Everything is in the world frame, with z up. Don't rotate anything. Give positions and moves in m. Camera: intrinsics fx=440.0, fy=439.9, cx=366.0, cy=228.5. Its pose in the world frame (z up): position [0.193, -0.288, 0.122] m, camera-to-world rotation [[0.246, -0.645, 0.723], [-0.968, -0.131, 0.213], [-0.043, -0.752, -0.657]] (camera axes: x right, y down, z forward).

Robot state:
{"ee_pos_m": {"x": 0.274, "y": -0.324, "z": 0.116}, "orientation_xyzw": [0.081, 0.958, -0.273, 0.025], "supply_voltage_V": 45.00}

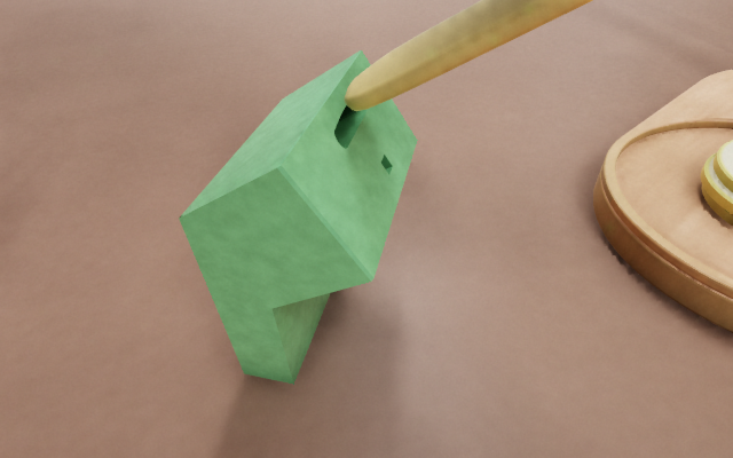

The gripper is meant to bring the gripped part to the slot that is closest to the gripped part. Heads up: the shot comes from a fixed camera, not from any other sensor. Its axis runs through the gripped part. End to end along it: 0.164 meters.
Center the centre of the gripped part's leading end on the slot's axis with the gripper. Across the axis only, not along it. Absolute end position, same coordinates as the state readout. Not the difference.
{"x": 0.272, "y": -0.326, "z": 0.112}
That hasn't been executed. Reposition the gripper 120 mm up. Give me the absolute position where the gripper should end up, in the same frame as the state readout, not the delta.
{"x": 0.274, "y": -0.324, "z": 0.236}
